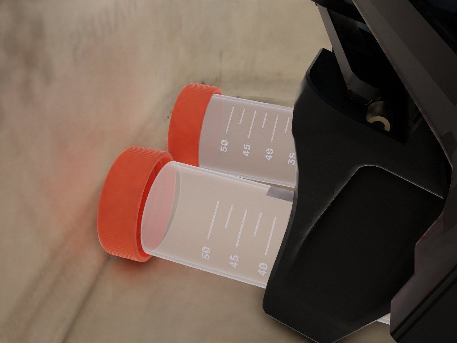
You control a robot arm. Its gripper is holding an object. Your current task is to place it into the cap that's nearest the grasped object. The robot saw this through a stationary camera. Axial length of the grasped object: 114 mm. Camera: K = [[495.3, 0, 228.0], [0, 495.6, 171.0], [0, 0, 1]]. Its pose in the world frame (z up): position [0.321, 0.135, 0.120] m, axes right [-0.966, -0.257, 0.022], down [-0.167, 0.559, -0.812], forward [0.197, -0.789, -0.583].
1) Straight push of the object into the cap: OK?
No. Swing the object's rear end 3° up in the image and 3° away from the camera, pivoting on its leading end. Then push it straight in.

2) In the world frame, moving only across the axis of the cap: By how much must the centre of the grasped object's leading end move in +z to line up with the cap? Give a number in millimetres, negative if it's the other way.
-0.2

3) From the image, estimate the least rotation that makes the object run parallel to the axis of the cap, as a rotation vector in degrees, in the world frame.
[0, 0, 4]

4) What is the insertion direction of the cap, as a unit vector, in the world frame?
[1.00, 0.00, 0.03]

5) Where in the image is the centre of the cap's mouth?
(157,206)

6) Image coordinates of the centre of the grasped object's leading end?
(162,207)

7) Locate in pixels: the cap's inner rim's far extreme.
(170,209)

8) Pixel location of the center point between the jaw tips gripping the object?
(303,275)

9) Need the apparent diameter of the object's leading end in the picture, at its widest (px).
96 px

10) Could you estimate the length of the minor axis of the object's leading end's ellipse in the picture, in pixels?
32 px

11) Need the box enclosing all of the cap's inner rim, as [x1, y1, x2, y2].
[136, 157, 174, 256]

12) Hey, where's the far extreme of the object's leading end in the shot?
(176,210)

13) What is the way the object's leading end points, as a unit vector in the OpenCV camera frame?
[-0.94, -0.24, 0.23]

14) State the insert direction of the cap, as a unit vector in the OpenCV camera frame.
[-0.96, -0.19, 0.18]

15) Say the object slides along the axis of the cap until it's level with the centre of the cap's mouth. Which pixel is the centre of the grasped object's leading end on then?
(157,206)
